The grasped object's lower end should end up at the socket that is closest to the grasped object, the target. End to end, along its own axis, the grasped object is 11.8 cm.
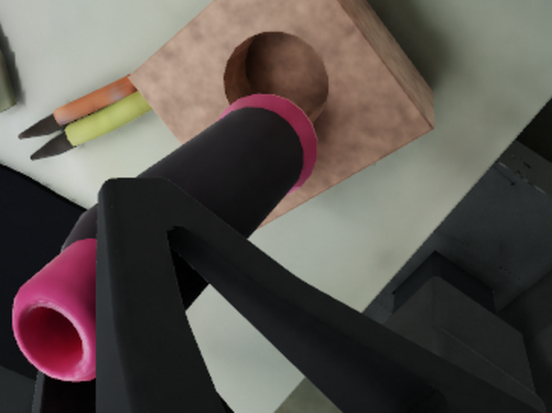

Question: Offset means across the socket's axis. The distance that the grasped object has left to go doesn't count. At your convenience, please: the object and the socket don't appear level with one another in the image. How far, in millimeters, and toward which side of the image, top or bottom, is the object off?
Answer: Toward the bottom, 20.1 mm

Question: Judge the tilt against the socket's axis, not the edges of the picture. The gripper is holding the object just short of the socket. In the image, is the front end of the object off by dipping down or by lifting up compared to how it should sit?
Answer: down

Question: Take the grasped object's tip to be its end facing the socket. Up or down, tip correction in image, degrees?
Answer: Up 5.7°

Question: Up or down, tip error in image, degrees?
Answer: Down 5.7°

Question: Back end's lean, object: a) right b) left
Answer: b

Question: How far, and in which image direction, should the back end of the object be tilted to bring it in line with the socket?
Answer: 1.7° to the right

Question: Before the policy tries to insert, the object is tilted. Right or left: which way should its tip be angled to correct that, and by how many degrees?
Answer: Left, 1.7 degrees
